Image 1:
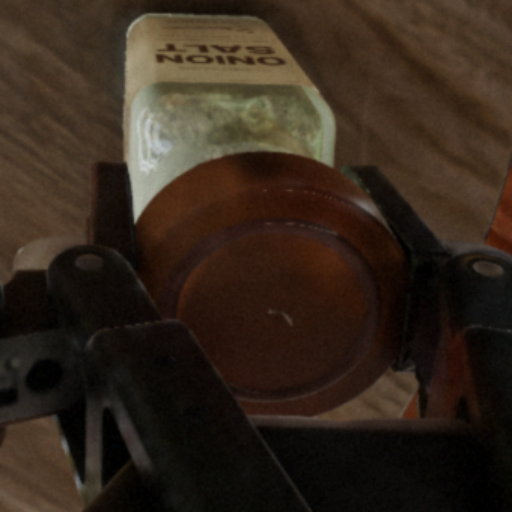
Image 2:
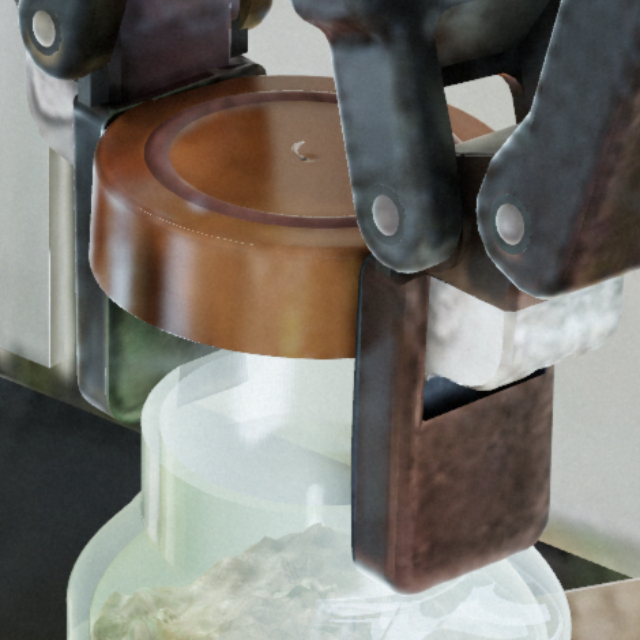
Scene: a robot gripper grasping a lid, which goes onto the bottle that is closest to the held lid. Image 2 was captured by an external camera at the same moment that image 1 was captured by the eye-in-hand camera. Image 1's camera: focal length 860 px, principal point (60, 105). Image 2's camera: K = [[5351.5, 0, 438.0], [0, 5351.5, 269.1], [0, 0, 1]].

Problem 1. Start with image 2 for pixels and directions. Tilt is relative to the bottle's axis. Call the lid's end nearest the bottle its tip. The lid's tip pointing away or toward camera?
toward
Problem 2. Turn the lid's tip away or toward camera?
away
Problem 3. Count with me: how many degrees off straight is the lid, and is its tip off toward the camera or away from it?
4 degrees, toward the camera.
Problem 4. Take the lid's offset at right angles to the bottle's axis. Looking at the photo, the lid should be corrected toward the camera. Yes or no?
No
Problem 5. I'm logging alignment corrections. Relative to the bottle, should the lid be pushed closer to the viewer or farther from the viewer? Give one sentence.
It should be pushed farther from the viewer.
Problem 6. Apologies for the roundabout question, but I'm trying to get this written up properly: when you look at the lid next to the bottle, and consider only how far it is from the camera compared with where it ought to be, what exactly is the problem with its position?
It's too close to the camera
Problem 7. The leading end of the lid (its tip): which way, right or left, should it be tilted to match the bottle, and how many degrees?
Right, 2°
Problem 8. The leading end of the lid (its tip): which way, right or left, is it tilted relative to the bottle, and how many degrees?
Left, 2°
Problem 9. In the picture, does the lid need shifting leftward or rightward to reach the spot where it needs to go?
It needs shifting rightward.
